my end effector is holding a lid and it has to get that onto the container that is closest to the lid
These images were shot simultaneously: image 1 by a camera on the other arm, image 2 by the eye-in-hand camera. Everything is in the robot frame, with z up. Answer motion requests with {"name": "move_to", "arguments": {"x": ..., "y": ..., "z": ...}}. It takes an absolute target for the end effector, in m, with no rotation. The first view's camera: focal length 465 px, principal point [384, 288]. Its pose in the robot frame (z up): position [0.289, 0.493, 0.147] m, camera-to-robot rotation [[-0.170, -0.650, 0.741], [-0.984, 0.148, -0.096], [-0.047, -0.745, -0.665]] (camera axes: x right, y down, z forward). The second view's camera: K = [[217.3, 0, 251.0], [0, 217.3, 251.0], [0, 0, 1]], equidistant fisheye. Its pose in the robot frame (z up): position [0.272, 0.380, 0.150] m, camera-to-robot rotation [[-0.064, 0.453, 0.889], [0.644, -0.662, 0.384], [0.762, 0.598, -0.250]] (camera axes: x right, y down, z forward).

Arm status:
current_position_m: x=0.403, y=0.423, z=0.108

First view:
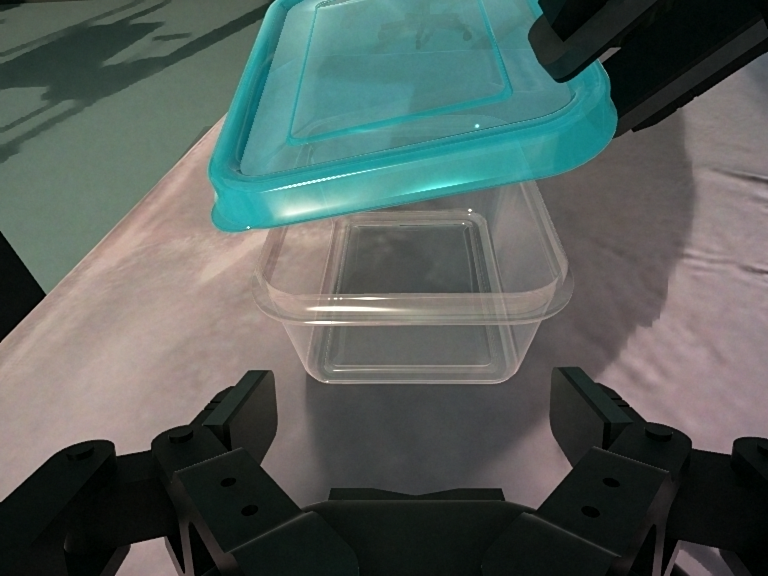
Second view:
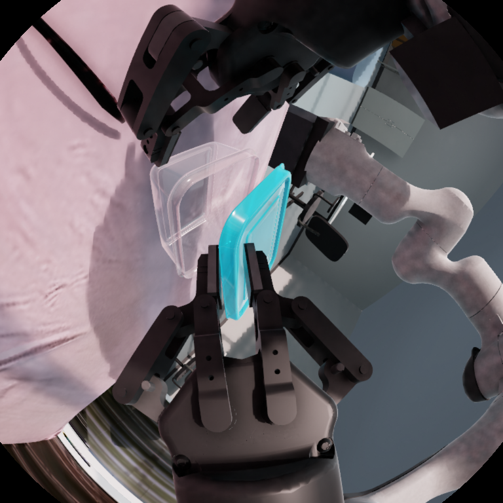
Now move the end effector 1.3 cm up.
{"name": "move_to", "arguments": {"x": 0.403, "y": 0.423, "z": 0.121}}
